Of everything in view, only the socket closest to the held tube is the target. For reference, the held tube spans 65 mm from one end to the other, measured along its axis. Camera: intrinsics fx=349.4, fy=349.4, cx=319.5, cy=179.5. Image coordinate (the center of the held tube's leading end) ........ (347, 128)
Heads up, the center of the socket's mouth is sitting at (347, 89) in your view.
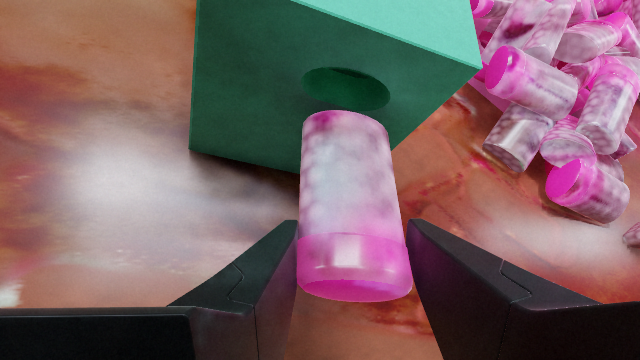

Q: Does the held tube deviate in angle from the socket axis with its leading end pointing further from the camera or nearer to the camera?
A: Further
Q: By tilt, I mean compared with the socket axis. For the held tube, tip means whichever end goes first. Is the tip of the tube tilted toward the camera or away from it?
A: away
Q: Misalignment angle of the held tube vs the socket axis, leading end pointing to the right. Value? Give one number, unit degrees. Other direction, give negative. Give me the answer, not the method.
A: -4
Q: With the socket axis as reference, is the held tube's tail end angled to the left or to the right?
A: Right
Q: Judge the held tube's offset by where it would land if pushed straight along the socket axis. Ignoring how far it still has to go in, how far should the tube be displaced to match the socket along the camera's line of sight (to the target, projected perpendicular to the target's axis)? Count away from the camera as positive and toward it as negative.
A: -9.2 mm
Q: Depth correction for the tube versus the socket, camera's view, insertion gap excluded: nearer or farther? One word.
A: nearer
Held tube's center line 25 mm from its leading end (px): (350, 181)
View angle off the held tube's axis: 48 degrees
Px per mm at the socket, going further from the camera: 1.8
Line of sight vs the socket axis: 49 degrees
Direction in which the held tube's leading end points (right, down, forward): [0.00, -0.84, 0.55]
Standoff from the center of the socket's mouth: 11.9 mm
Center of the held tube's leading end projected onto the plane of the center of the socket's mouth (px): (348, 104)
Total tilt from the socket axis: 8 degrees
